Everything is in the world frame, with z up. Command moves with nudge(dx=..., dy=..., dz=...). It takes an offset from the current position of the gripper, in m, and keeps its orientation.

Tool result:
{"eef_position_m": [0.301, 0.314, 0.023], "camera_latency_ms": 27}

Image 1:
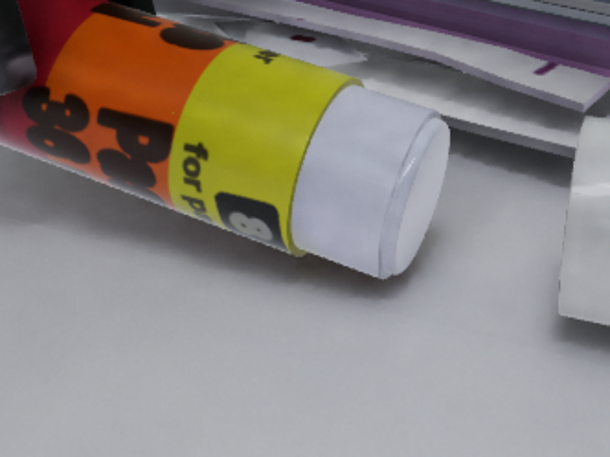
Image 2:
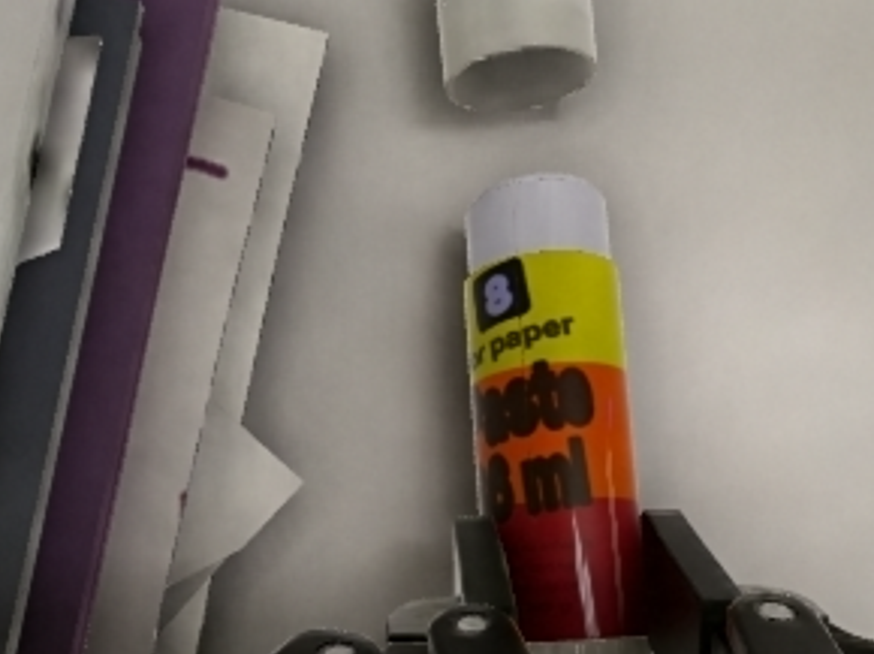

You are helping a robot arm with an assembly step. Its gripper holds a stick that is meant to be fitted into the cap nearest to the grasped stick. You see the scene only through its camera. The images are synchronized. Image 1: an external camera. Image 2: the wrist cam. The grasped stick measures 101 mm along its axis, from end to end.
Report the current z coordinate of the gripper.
0.023 m

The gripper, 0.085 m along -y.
nudge(dx=0.000, dy=-0.085, dz=0.000)

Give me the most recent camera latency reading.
27 ms
